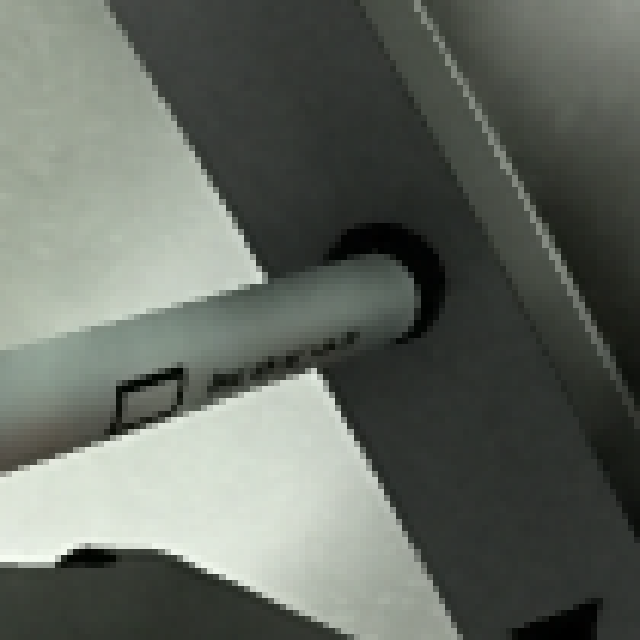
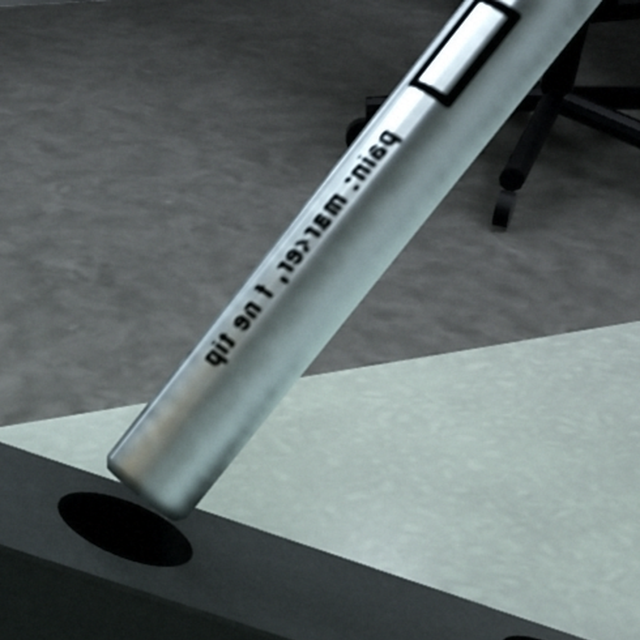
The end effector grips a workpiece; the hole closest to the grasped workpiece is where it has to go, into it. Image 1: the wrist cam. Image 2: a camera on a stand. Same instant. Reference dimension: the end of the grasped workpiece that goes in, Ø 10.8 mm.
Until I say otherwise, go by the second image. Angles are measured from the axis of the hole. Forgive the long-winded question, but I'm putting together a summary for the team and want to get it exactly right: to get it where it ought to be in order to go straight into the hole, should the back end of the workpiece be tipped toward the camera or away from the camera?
Toward
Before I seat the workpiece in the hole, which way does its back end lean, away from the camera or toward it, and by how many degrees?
Away from the camera, by 17.4 degrees.
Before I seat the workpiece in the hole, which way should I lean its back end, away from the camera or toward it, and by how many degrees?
Toward the camera, by 17.4 degrees.
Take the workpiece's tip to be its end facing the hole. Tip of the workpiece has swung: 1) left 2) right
1
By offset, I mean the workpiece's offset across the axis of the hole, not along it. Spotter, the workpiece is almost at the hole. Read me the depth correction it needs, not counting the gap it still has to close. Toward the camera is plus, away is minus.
-0.7 mm
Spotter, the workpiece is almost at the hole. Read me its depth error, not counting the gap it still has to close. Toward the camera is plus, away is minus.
+0.7 mm
